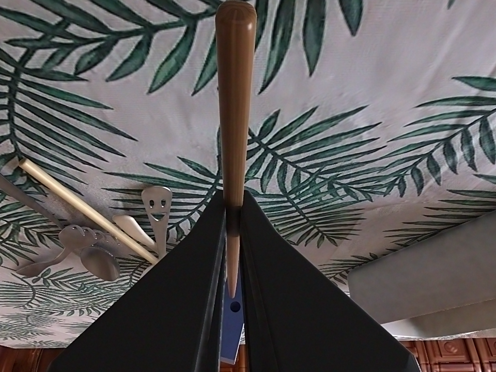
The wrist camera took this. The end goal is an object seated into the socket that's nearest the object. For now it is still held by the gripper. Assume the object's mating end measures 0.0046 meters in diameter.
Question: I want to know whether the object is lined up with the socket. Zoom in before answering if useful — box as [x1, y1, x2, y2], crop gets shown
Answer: [180, 260, 280, 360]
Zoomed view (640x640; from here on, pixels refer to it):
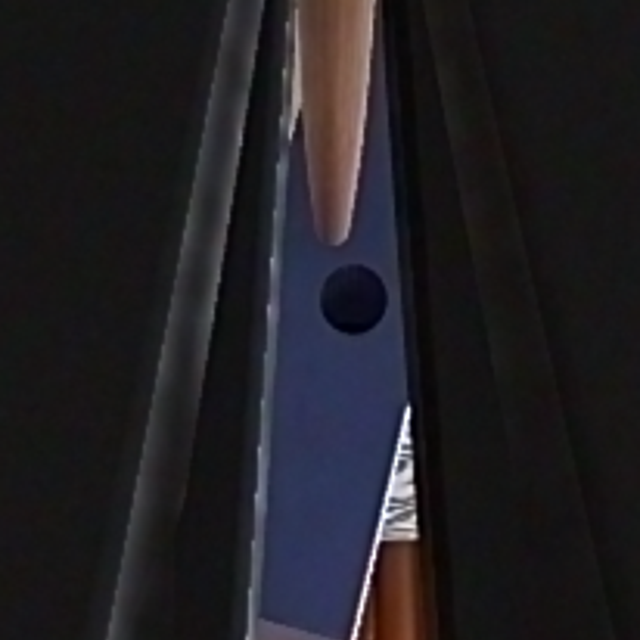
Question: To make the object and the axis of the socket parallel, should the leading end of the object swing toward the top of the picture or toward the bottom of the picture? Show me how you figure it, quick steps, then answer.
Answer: Leading end at (332, 230)
50 mm back along its center line: (333, 133)
If it were straight, that would be at (337, 87)
The difference has a component of 45.2 px toward the bottom of the picture
At about 11.14 px/mm, that's 45.2 / 11.14 = 4.1 mm
Its back end leans asin(4.1 / 50) = 5° that way, so its leading end points toward the top of the picture
Final answer: Down
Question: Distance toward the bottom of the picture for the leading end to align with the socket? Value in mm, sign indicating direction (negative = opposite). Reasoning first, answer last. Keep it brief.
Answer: Leading end at (332, 230), socket at (353, 299)
Gap along the axis ≈ 4.9 mm
Pushed straight in, it lands at (331, 241)
Its miss has a component of 57.6 px toward the top of the picture
Scale that way ≈ 9.37 px/mm
Offset = 57.6 / 9.37 = 6.1 mm
Final answer: 6.1
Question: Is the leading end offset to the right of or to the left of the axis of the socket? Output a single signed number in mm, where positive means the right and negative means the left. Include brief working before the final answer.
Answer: Leading end at (332, 230), socket at (353, 299)
Gap along the axis ≈ 4.9 mm
Pushed straight in, it lands at (331, 241)
Its miss has a component of 22.9 px to the left
Scale that way ≈ 9.12 px/mm
Offset = 22.9 / 9.12 = 2.5 mm
Final answer: -2.5
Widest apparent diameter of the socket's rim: 71 px
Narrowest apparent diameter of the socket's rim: 68 px
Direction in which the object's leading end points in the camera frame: [-0.04, 0.46, 0.89]
